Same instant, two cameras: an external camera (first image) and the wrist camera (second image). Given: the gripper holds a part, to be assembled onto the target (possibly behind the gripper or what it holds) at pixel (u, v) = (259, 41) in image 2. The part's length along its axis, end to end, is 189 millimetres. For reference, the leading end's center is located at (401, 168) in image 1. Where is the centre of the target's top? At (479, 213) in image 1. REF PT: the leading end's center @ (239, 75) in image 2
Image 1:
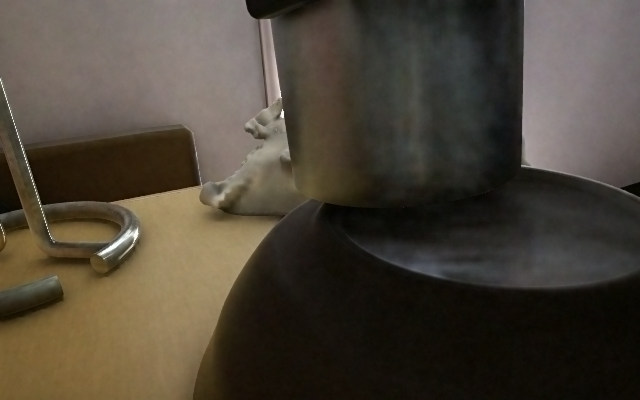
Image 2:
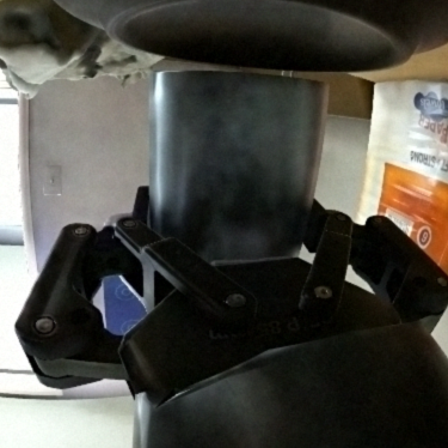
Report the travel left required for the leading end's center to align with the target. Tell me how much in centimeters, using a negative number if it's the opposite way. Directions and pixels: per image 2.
-0.72

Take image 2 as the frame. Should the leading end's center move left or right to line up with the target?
right

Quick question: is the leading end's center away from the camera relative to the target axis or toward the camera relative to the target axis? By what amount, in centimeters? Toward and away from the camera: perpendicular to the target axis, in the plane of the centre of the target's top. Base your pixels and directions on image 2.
away, 3.09 cm

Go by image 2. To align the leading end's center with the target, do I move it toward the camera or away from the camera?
toward

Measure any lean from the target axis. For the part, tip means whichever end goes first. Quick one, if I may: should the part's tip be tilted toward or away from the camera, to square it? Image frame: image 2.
Away

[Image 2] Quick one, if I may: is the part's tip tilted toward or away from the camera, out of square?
Toward

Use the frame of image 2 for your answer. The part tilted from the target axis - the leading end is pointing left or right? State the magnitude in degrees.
left, 1 degree
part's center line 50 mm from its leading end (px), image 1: (391, 23)
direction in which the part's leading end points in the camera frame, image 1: [0.13, 0.93, 0.33]
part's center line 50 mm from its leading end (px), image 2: (232, 182)
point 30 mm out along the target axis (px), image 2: (254, 126)
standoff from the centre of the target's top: 0.95 cm
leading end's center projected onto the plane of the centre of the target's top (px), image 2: (240, 55)
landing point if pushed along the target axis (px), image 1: (401, 192)

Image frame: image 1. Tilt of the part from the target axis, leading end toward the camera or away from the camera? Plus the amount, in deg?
toward, 1 degree

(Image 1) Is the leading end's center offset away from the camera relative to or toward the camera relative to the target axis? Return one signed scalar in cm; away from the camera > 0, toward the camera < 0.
1.65

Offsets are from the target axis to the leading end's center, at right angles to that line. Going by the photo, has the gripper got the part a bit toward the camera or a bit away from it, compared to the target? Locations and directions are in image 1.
A bit away from the camera, 16.5 mm.
